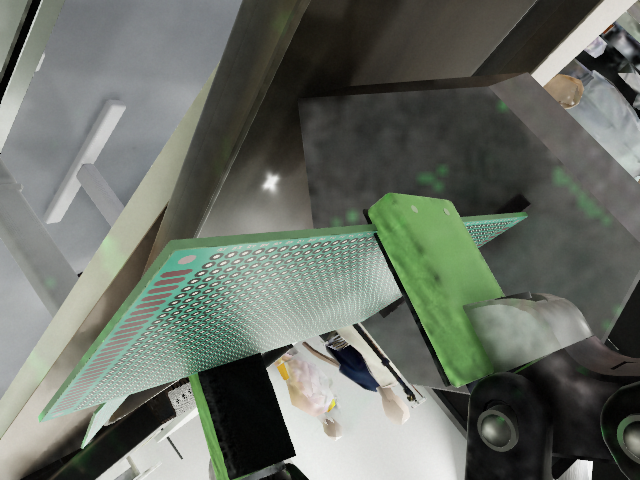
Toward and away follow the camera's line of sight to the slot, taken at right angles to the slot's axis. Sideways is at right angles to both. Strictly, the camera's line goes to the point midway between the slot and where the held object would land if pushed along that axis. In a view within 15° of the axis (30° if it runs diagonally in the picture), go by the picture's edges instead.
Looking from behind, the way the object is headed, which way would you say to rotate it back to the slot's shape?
Counterclockwise.
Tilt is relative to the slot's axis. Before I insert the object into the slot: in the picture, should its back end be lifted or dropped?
Dropped
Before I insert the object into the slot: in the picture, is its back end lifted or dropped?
Lifted
